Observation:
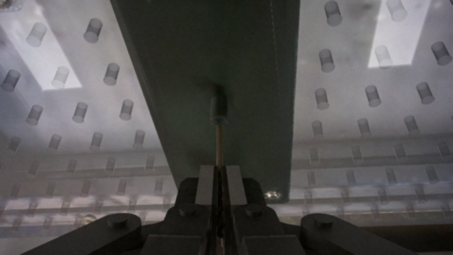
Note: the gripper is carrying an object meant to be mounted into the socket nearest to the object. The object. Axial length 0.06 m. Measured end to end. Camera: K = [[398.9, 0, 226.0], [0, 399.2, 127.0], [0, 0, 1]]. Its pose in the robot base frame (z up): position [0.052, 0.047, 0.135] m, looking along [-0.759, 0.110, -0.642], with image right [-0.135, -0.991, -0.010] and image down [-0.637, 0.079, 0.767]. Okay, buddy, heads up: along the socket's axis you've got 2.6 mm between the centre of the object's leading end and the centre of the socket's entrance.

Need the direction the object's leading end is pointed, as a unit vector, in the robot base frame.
[-0.22, 0.06, -0.97]
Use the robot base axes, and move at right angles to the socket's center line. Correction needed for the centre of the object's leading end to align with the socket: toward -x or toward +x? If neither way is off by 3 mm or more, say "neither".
neither
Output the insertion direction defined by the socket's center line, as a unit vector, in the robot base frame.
[0.00, 0.00, -1.00]
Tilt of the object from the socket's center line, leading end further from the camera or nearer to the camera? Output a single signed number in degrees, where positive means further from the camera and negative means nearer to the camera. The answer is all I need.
13.0
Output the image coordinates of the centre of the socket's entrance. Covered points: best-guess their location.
(219,122)
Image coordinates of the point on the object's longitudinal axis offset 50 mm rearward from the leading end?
(219,213)
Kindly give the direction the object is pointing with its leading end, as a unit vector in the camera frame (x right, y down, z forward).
[-0.02, -0.60, 0.80]
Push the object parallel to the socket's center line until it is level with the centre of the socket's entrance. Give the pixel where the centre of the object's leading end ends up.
(219,121)
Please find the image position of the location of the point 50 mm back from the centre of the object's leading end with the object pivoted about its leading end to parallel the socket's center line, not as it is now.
(216,231)
